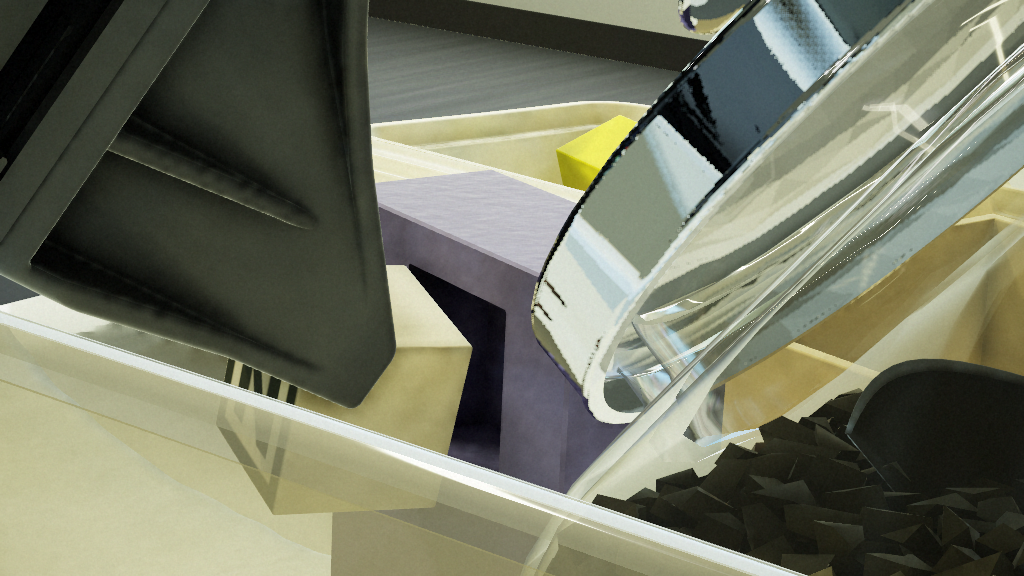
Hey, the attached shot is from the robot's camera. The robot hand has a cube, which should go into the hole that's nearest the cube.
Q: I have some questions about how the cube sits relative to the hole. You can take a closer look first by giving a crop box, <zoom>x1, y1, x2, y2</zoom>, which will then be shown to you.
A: <zoom>130, 96, 610, 576</zoom>
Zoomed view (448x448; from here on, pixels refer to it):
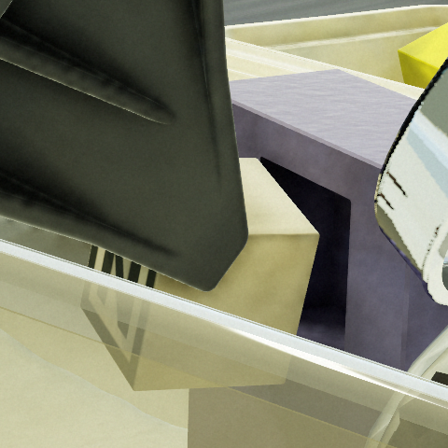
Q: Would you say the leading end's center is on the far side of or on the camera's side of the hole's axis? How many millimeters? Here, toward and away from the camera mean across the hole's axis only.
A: Far side, 2.2 mm
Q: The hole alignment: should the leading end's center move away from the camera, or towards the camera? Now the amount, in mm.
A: Towards, 2.2 mm
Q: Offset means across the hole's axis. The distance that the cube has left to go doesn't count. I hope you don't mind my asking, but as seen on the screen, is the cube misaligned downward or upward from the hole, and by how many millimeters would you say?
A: Downward, 0.7 mm
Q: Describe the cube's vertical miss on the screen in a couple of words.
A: Too far down
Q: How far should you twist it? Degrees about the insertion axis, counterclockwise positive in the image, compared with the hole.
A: +12.2
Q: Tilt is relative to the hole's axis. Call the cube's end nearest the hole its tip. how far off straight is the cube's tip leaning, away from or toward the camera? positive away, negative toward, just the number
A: -5.0°
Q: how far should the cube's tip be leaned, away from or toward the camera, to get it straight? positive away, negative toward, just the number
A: +5.0°
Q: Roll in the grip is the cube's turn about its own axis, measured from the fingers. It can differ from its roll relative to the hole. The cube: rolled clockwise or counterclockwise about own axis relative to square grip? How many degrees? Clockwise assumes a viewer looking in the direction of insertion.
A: Clockwise, 1.2 degrees
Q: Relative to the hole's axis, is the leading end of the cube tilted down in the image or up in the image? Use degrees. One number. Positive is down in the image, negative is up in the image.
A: 7.4
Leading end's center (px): [271, 269]
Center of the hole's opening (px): [300, 261]
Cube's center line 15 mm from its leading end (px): [195, 271]
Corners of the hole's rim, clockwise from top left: [260, 156], [351, 198], [343, 369], [254, 318]
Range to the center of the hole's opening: 42.5 cm
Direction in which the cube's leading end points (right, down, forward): [0.88, 0.00, 0.47]
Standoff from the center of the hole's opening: 5.0 mm
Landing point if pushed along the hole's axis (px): [295, 265]
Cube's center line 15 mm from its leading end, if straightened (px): [200, 281]
